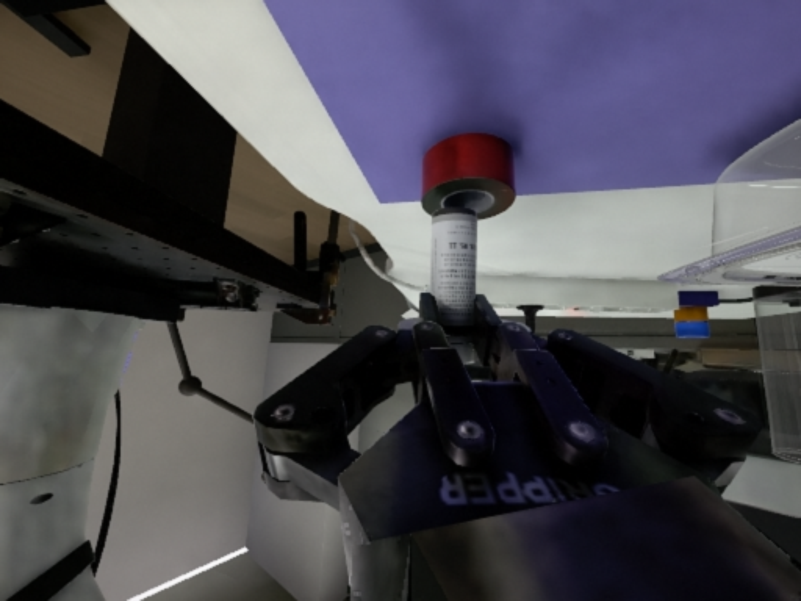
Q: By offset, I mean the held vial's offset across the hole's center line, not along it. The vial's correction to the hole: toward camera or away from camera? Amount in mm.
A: Away from camera, 11 mm.
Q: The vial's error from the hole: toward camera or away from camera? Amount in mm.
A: Toward camera, 11 mm.
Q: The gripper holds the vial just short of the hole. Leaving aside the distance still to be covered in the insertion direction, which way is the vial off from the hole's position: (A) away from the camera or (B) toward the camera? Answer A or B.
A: B
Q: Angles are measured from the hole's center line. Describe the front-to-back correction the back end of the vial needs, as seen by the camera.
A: Leaning toward the camera
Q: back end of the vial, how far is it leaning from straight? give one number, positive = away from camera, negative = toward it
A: +10°
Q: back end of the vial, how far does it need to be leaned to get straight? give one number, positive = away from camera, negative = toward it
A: -10°
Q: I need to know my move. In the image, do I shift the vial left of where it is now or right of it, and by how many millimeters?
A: Right of it, 7 mm
